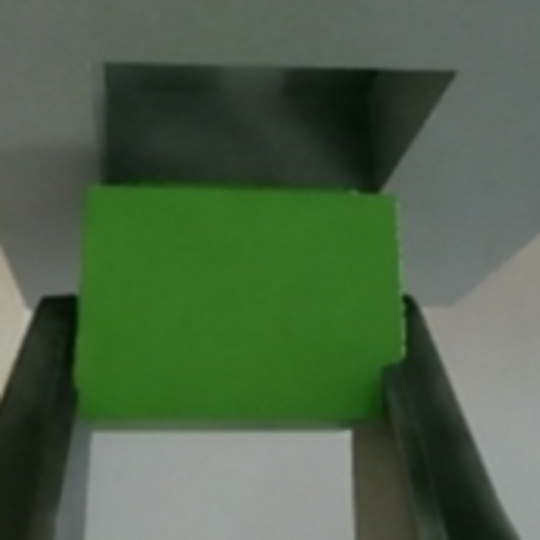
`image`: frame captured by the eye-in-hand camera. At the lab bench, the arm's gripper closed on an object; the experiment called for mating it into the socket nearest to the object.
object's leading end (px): [230, 214]
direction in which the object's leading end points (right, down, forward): [0.00, -0.95, 0.30]
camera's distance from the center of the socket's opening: 10.0 cm
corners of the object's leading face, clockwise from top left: [113, 178], [366, 186], [321, 242], [119, 238]
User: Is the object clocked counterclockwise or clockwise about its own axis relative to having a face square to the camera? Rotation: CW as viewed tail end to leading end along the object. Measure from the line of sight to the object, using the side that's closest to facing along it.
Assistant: clockwise
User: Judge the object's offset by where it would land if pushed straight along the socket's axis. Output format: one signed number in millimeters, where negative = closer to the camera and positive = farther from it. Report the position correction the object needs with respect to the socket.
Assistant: -12.8
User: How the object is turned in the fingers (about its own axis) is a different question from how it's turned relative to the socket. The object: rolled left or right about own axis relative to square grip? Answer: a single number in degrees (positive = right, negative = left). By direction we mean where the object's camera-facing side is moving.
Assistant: 1
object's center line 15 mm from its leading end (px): [229, 344]
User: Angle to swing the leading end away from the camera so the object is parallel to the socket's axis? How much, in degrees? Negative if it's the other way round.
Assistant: 5
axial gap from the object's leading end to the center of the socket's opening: 3.4 mm
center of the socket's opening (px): [256, 142]
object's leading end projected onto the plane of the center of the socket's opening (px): [229, 187]
